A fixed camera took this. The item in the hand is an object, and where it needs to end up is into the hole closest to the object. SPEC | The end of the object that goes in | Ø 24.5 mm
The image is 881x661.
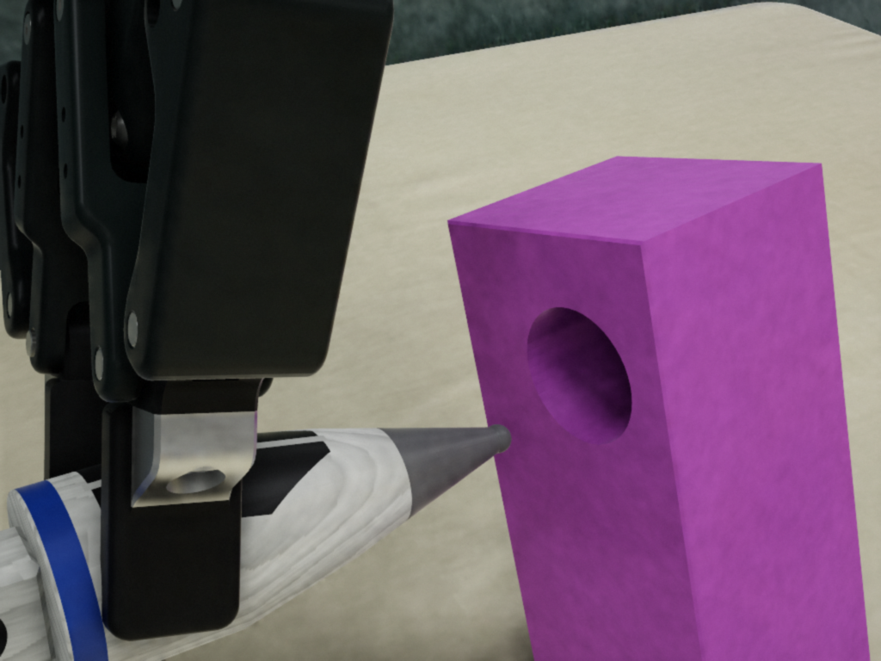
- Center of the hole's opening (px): (577, 376)
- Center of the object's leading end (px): (509, 434)
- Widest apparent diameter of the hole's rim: 147 px
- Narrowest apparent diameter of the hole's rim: 89 px
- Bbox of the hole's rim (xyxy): [527, 307, 631, 444]
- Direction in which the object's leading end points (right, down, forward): [0.85, -0.24, 0.47]
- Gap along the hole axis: 11.4 mm
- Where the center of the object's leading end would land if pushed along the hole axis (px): (548, 414)
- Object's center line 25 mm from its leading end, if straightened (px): (414, 483)
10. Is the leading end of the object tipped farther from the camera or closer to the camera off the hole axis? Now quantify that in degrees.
4° closer
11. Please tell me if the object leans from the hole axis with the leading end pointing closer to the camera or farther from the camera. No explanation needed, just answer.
Closer
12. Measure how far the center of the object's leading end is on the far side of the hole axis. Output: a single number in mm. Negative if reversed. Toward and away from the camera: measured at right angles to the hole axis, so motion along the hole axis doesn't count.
14.8
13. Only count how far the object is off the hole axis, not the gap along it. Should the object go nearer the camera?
Yes
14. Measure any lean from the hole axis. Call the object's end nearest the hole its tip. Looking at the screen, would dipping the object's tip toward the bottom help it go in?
No
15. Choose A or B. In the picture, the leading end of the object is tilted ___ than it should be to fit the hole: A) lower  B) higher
A
